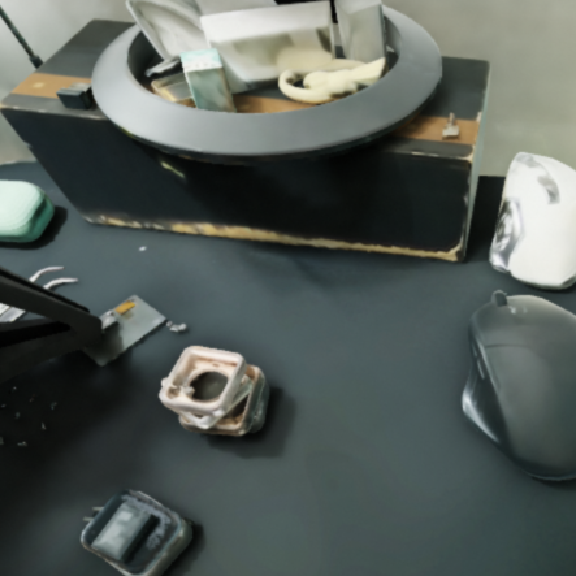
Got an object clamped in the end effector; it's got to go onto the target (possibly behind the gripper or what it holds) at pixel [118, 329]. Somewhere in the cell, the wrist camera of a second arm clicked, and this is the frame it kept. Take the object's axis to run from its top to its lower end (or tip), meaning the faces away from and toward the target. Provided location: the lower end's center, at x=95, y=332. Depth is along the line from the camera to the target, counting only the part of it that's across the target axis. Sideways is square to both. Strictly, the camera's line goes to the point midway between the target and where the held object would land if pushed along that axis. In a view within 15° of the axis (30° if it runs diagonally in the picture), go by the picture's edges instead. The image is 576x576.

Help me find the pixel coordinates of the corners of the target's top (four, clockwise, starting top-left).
x=68, y=339, x=134, y=293, x=166, y=318, x=101, y=367
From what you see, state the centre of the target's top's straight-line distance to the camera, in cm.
35.8 cm
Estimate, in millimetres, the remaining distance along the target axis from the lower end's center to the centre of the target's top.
2.0 mm
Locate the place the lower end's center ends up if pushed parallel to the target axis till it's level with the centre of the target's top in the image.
x=98, y=335
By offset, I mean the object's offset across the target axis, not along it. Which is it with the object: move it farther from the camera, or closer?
Move it closer to the camera, 5.3 mm.
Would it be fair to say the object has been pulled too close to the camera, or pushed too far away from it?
pushed
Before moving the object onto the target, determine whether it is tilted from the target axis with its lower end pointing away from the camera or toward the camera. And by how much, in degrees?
Away, 1°
